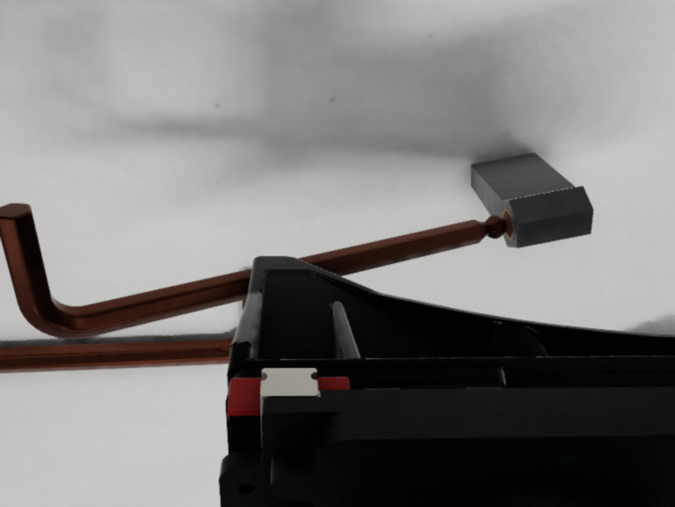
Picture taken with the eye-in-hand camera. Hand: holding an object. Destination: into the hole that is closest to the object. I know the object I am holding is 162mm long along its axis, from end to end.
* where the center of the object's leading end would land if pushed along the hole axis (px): [507, 224]
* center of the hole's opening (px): [507, 224]
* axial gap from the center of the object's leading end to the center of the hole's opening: 1.6 mm
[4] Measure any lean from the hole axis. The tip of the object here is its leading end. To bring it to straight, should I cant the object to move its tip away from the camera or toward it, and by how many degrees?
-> Tip toward the camera, 21.8°
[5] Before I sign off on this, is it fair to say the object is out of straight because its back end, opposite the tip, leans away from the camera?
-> No
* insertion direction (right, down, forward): [0.98, -0.19, 0.05]
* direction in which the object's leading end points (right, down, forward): [0.89, -0.19, 0.42]
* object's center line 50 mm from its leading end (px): [388, 250]
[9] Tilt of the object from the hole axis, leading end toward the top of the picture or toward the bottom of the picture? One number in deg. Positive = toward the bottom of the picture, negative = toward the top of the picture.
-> -1.4
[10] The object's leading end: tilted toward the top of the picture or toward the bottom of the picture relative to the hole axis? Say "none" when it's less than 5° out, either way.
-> none
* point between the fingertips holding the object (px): [301, 274]
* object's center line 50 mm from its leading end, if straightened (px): [371, 250]
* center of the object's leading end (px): [503, 225]
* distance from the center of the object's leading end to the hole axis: 0.2 mm
